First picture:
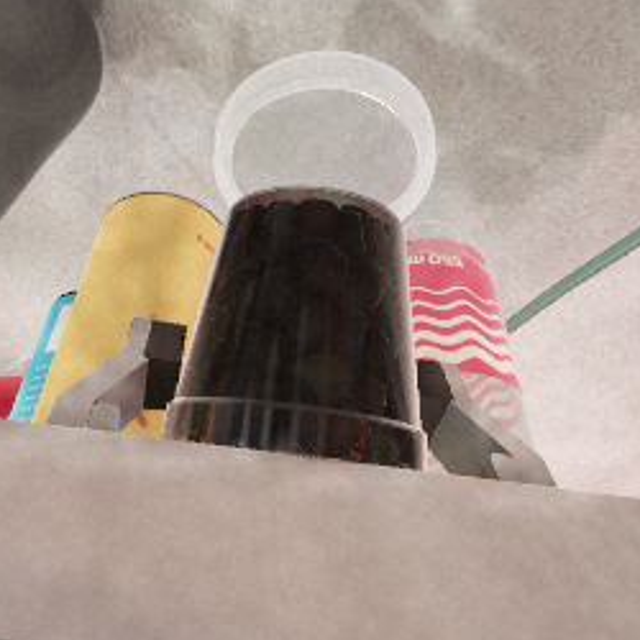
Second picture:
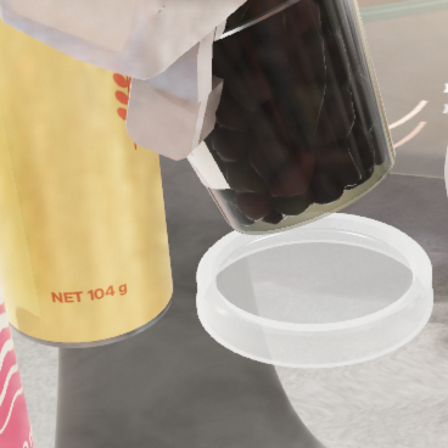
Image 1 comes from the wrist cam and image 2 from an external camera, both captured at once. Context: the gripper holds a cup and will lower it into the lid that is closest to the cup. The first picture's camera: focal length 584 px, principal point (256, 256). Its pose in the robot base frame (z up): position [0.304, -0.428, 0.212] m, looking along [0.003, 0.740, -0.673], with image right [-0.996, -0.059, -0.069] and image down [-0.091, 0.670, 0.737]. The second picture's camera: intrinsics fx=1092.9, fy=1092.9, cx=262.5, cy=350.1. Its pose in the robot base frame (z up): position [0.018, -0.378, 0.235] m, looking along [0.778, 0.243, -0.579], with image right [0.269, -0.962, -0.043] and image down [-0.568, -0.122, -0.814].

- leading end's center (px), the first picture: (313, 226)
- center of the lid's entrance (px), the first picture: (322, 173)
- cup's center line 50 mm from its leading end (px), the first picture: (296, 403)
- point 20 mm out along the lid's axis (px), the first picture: (323, 217)
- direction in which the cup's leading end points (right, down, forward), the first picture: [0.12, -0.93, 0.35]
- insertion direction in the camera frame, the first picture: [0.07, -0.74, 0.67]
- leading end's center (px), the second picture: (312, 190)
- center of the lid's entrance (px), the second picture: (313, 266)
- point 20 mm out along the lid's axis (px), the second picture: (312, 206)
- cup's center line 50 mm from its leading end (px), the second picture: (242, 23)
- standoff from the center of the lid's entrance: 23 mm
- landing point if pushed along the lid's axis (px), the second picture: (313, 261)
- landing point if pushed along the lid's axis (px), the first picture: (313, 173)

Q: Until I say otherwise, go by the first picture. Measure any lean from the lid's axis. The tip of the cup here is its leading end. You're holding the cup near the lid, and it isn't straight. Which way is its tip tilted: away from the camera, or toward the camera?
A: toward

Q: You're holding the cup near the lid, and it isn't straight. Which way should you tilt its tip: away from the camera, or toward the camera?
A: away

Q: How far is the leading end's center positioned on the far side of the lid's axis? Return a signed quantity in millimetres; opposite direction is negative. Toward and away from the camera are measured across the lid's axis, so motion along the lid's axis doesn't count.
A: 0

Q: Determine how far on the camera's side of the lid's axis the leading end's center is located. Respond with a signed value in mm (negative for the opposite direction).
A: 0
